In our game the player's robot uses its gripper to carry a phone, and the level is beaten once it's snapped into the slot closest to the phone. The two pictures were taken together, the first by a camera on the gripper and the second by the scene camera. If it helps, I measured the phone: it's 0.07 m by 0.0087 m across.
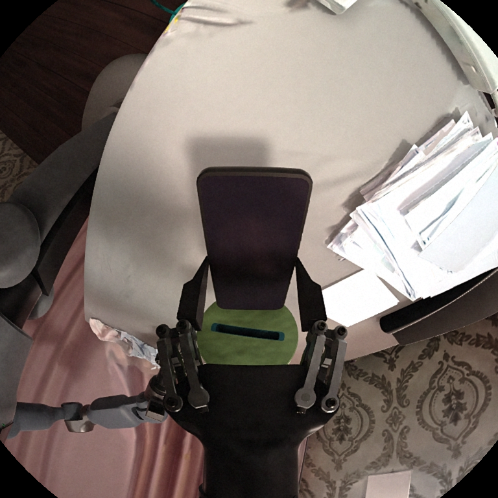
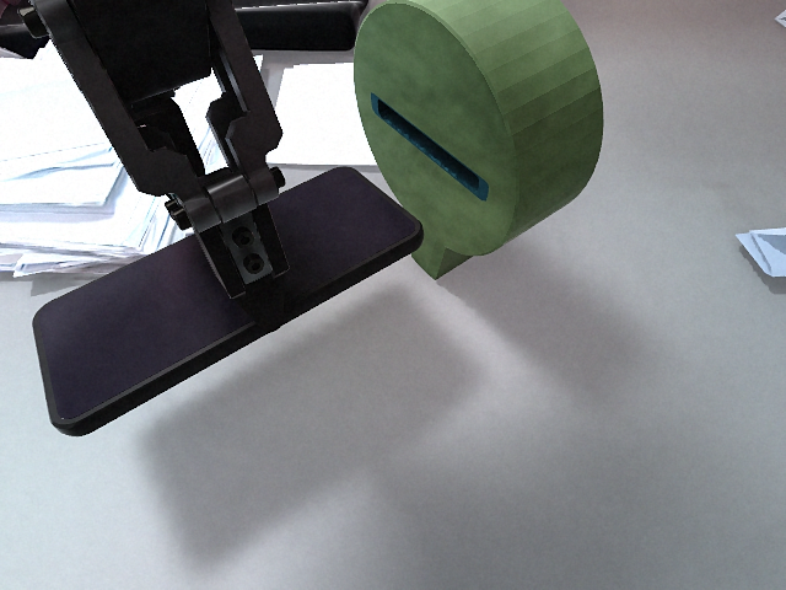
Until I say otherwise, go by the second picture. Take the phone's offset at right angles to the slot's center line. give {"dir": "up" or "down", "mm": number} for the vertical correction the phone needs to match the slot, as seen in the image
{"dir": "up", "mm": 13.5}

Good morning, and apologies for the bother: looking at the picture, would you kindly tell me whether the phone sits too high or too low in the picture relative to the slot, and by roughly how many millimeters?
Too low, by 13.5 mm

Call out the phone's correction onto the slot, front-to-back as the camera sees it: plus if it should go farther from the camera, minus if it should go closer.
-15.2 mm

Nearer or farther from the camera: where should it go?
nearer

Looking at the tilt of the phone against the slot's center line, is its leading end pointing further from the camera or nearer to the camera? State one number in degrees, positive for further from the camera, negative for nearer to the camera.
-1

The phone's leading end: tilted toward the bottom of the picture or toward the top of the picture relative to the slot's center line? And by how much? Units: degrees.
Down, 1°

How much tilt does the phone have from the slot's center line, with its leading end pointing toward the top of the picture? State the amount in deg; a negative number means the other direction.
-1

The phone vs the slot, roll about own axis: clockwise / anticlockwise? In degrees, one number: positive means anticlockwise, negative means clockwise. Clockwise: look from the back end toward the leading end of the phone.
+9

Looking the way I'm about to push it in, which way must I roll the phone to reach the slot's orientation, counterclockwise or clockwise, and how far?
Clockwise, 9°.
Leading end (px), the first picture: (250, 307)
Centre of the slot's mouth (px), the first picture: (247, 332)
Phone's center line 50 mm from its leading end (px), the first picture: (251, 278)
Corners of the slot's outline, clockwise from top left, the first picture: (217, 323), (279, 332), (278, 340), (215, 331)
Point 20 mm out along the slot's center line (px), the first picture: (246, 324)
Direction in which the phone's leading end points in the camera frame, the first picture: [-0.01, 0.71, 0.70]
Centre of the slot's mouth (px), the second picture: (424, 143)
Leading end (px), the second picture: (386, 198)
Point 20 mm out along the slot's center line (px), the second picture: (387, 162)
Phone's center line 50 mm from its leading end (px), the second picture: (290, 247)
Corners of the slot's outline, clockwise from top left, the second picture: (377, 97), (479, 178), (477, 195), (378, 115)
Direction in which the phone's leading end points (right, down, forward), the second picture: [0.82, -0.48, 0.31]
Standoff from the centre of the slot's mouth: 21.3 mm
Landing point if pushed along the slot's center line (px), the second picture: (423, 178)
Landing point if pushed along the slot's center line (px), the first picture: (250, 316)
